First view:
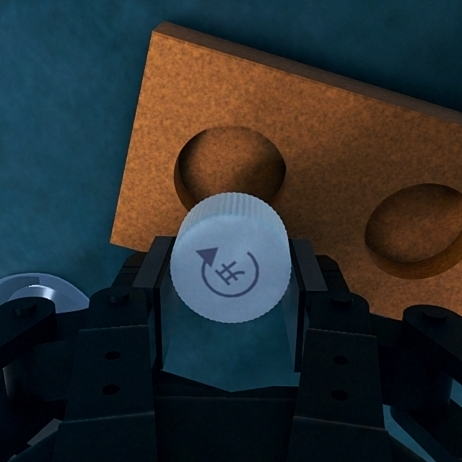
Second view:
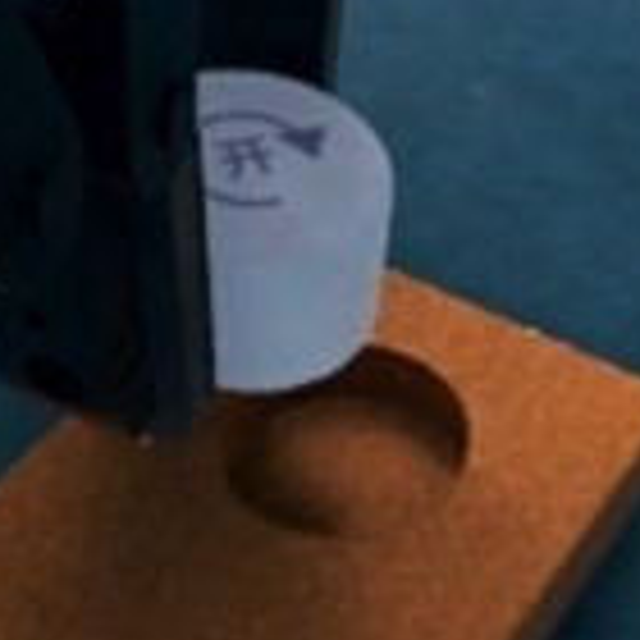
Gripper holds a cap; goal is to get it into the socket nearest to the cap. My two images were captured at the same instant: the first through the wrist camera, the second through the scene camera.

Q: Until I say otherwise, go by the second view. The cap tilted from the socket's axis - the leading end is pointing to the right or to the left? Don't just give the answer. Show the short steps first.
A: Leading end at (248, 292)
10 mm back along its center line: (248, 224)
If it were straight, that would be at (236, 220)
The difference has a component of 11.5 px to the right
At about 8.9 px/mm, that's 11.5 / 8.9 = 1.3 mm
Its tail end leans asin(1.3 / 10) = 7° that way, so its leading end points to the left
Answer: left

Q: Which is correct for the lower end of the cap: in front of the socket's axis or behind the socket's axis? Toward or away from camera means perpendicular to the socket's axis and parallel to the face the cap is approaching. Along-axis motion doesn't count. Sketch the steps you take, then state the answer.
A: The second view: leading end at (248, 292), socket at (341, 433)
The first view: leading end at (232, 244), socket at (230, 179)
Let g be the gap along the axis, d the offset away from the second view's camera, and s the offset to the right in the second view
s ≈ -9.7 mm
In the second view it looks 17.7 mm out along the axis: 0.68 g + 0.73 d + 0.04 s = 17.7
In the first view it looks 3.2 mm across the axis (right is positive): -0.84 d - 0.54 s = 3.2
Solving: g = 24.0 mm, d = 2.4 mm
Answer: behind

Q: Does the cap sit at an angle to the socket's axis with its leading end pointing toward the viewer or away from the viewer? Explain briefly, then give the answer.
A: If it were straight, the cap would be seen about 51° from end-on
It's seen about 46° from end-on
Its tail end leans 51 - 46 = 5° toward the viewer, so its leading end points away from the viewer
Answer: away
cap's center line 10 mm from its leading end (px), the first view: (231, 258)
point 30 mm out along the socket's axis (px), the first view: (224, 224)
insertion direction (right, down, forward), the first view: [0.05, -0.49, 0.87]
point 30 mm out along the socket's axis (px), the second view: (325, 255)
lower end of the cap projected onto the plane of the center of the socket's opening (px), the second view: (272, 428)
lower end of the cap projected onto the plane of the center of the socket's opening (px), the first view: (236, 207)
